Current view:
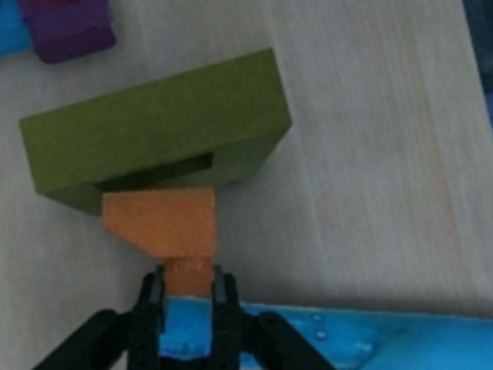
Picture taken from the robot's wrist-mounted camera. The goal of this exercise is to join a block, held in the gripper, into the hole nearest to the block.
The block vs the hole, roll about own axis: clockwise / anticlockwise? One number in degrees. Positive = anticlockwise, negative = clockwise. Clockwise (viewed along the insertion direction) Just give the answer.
-0.4

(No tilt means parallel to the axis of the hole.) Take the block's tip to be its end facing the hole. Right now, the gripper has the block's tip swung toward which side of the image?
Right

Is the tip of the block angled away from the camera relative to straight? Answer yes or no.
yes

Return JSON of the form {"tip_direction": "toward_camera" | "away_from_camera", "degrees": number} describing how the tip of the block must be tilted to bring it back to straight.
{"tip_direction": "toward_camera", "degrees": 7.5}

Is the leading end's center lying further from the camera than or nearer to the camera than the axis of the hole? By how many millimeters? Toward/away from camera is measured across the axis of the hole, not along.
Hard to tell from this view: probably between 2.0 mm further and 21.0 mm further. A closer look or another angle would help.

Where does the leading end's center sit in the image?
x=160, y=197

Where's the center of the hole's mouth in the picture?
x=155, y=175

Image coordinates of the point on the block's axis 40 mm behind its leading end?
x=162, y=265

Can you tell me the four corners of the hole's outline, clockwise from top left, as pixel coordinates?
x=91, y=184, x=214, y=151, x=211, y=167, x=107, y=195

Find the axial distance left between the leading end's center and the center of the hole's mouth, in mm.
10.8 mm

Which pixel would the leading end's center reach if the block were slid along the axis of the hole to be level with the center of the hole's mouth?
x=155, y=179
